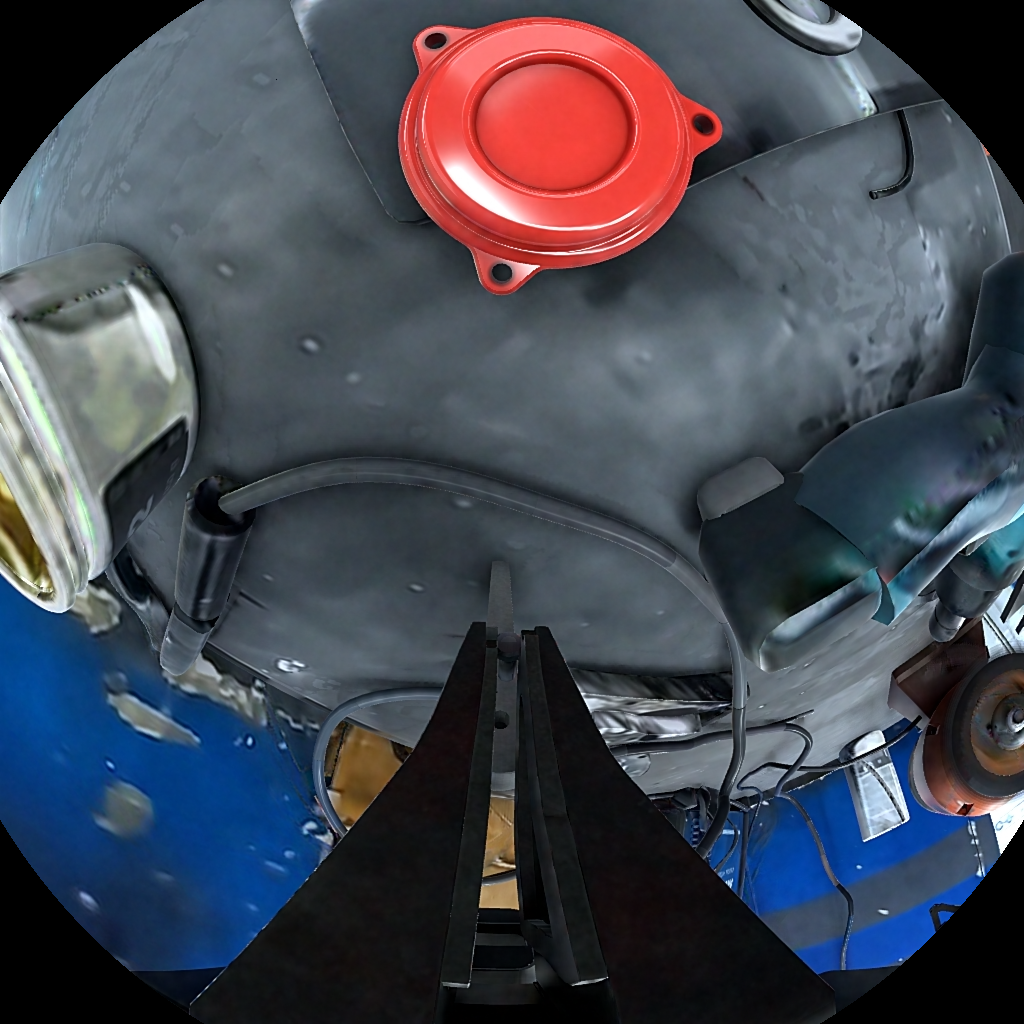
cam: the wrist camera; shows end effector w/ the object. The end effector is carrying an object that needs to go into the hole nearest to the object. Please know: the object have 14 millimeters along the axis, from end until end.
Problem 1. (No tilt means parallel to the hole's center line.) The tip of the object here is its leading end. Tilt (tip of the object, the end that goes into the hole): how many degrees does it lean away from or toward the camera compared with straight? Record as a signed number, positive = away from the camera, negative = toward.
-3.4°
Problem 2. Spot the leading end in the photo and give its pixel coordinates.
(506, 675)
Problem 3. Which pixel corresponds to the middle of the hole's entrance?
(500, 719)
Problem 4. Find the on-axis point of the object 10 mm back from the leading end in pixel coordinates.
(508, 650)
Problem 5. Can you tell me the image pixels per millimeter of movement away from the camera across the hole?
3.2
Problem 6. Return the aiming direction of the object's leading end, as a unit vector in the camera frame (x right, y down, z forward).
[-0.04, 0.82, 0.57]
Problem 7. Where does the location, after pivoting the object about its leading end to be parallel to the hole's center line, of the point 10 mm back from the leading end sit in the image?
(508, 652)
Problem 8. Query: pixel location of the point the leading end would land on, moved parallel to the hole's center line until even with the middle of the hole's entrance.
(502, 719)
